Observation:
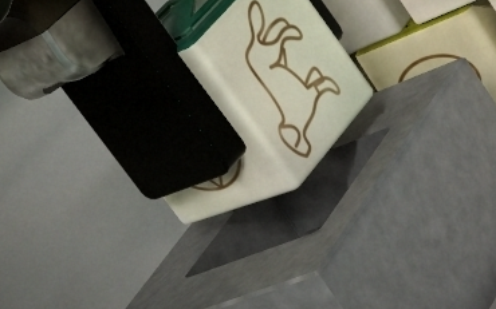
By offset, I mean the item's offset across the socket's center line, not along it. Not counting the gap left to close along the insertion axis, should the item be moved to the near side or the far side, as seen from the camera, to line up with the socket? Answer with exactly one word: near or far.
near
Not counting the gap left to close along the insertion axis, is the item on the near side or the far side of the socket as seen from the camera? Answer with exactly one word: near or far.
far
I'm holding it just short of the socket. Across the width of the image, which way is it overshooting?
To the right.
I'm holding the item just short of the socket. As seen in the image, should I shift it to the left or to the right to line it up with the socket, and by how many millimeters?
To the left, 3.2 mm
